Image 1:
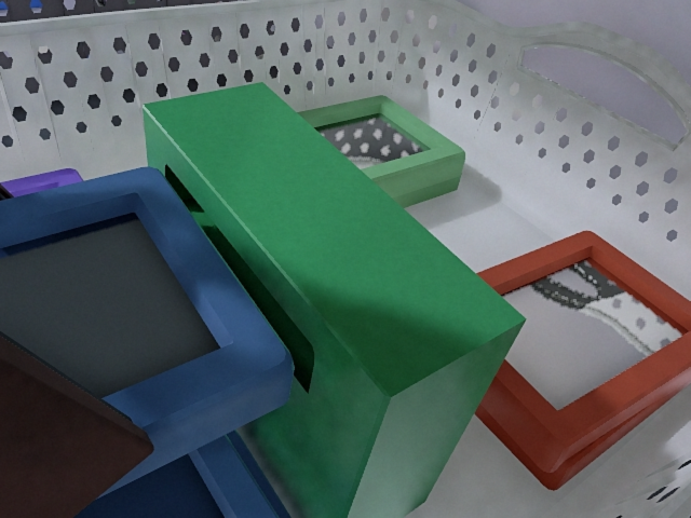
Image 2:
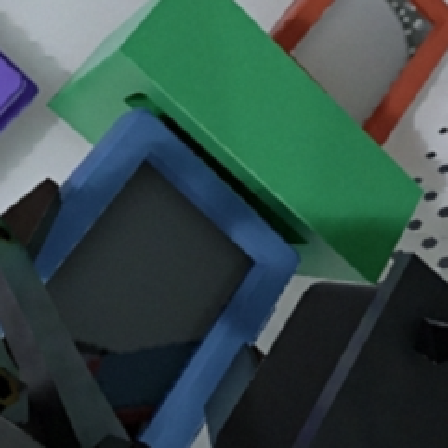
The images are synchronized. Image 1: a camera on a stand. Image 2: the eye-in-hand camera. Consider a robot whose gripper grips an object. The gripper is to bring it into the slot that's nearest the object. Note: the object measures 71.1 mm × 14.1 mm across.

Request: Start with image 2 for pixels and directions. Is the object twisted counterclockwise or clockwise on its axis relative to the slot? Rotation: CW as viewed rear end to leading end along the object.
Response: clockwise
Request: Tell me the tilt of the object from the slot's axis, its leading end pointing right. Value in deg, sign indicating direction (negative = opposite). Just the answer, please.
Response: 1
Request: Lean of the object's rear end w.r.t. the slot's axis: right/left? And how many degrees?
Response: left, 1 degree
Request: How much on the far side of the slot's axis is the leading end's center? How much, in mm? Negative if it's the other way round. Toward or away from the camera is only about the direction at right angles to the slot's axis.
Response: -1.6
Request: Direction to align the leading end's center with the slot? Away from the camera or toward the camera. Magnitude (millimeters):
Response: away, 1.6 mm
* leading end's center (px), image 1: (219, 268)
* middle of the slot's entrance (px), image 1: (229, 266)
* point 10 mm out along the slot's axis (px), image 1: (190, 280)
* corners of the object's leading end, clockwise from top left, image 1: (157, 160), (301, 359), (294, 398), (160, 202)
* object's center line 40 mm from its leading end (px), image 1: (37, 331)
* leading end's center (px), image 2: (218, 184)
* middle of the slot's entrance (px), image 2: (217, 172)
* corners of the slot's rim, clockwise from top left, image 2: (122, 99), (140, 89), (311, 245), (283, 243)
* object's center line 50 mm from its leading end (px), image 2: (118, 322)
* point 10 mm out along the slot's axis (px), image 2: (199, 198)
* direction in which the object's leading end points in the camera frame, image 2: [0.58, -0.73, 0.37]
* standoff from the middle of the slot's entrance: 3.4 mm
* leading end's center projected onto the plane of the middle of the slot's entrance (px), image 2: (224, 175)
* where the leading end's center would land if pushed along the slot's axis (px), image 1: (232, 263)
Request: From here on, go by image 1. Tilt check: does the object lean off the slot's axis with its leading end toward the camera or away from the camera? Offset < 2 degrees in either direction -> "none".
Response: none
